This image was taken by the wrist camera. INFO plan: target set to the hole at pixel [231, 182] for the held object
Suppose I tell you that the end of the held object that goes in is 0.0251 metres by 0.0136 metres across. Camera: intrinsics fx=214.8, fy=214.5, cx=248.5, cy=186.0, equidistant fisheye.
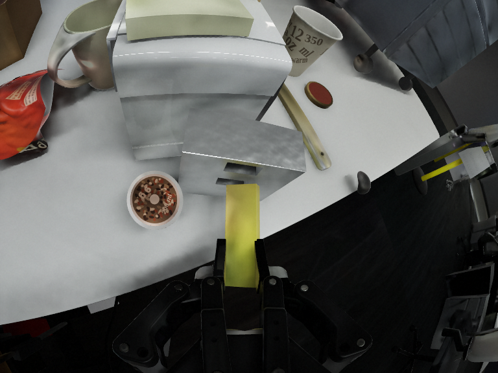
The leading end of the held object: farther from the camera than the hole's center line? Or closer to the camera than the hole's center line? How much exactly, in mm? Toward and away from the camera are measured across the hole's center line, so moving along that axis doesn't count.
Hard to tell from this view: probably between 14 mm closer and 3 mm closer. I'd look again from closer, or from another side.
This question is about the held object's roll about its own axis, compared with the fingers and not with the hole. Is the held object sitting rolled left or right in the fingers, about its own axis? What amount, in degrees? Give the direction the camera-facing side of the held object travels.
Left, 15 degrees
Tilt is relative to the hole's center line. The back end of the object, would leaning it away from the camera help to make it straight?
No
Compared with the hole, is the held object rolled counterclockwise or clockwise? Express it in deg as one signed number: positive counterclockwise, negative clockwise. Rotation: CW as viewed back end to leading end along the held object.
31
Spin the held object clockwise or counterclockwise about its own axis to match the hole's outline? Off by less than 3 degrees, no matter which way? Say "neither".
Clockwise
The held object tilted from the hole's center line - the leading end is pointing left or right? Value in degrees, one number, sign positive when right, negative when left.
-1
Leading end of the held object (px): (243, 184)
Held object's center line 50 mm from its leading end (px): (242, 246)
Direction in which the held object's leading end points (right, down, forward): [0.00, -0.97, 0.24]
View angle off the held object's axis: 76 degrees
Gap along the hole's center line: 5 mm
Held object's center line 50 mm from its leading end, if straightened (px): (242, 246)
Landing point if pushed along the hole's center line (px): (243, 179)
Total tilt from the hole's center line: 5 degrees
